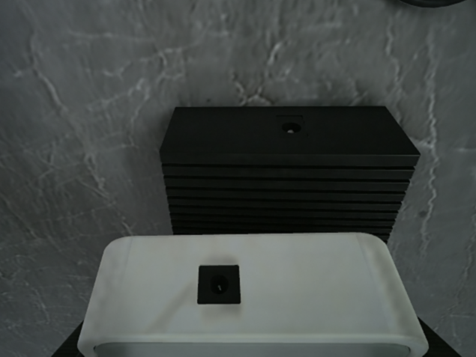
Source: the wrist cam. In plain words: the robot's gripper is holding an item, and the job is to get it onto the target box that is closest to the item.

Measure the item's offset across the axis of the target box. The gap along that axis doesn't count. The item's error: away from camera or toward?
Toward the camera.
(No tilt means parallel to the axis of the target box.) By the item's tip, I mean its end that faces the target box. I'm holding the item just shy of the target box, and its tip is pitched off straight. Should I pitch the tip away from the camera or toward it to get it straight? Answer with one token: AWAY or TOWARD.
AWAY
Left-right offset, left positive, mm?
10.5 mm
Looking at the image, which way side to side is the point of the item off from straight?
Left
